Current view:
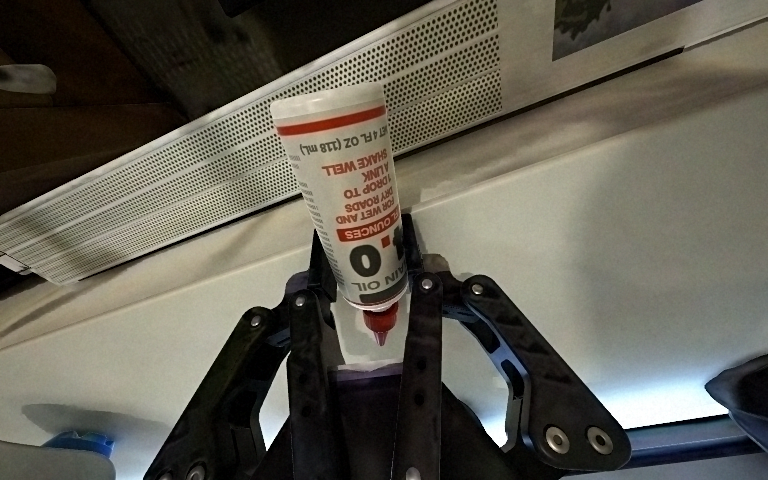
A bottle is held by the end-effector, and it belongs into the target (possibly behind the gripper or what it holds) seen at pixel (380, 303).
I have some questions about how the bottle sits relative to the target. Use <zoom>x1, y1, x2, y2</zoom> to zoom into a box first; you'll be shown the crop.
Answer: <zoom>320, 230, 470, 380</zoom>
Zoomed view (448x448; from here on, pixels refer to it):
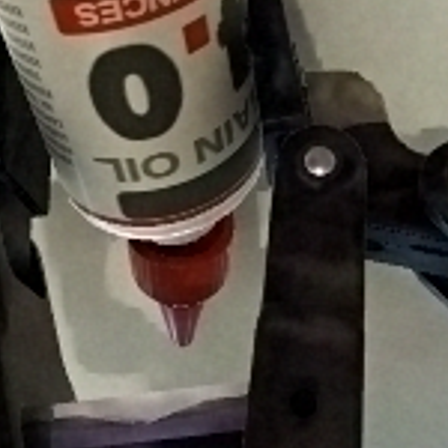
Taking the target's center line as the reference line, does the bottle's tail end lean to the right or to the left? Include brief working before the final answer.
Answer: Leading end at (178, 209)
50 mm back along its center line: (129, 20)
If it were straight, that would be at (173, 13)
The difference has a component of 44.2 px to the left
At about 5.69 px/mm, that's 44.2 / 5.69 = 7.8 mm
Its tail end leans asin(7.8 / 50) = 9° that way, so its leading end points to the right
Answer: left
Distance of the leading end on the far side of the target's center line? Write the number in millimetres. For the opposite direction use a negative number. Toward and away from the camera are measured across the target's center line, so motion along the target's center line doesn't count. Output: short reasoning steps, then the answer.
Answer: Leading end at (178, 209), target at (179, 220)
Gap along the axis ≈ 3.4 mm
Pushed straight in, it lands at (178, 220)
Its miss has a component of 0.5 px further from the camera
Scale that way ≈ 3.55 px/mm
Offset = 0.5 / 3.55 = 0.1 mm
Answer: +0.1
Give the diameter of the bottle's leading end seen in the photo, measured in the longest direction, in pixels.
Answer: 88
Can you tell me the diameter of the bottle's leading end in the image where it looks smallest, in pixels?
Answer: 67
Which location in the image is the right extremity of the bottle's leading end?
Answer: (221, 203)
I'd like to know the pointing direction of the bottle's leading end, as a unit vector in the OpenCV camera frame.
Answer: [0.16, 0.81, 0.56]
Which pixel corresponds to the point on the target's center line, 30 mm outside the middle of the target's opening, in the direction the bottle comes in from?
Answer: (177, 115)
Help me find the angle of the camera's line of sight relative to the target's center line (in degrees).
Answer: 41
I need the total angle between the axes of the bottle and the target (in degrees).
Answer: 9
